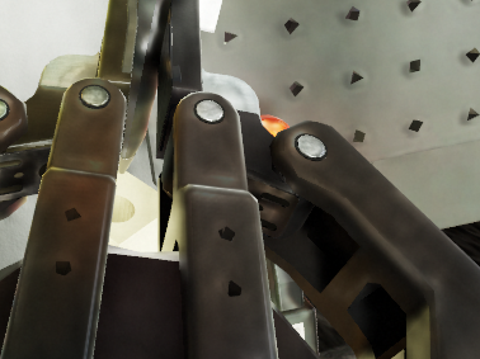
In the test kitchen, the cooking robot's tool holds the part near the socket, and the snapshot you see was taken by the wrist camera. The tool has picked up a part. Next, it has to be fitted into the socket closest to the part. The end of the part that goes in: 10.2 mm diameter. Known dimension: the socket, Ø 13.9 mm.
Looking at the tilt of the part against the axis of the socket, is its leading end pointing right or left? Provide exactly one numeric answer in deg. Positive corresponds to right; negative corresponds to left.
-2

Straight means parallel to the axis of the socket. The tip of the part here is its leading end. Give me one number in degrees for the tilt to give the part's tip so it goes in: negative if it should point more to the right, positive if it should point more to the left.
-2°

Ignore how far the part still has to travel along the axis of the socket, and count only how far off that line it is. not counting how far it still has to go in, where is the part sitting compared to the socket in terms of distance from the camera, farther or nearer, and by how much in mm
farther, 2.2 mm

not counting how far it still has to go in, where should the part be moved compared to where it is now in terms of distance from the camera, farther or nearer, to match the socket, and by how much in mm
nearer, 2.2 mm

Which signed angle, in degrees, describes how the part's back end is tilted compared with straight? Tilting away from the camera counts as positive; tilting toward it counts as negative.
-12°

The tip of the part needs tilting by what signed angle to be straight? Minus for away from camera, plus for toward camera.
+12°
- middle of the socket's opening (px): [114, 208]
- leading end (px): [121, 171]
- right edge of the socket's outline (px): [135, 211]
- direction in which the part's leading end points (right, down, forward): [-0.10, 0.64, 0.77]
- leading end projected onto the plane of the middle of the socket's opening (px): [116, 204]
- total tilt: 12 degrees
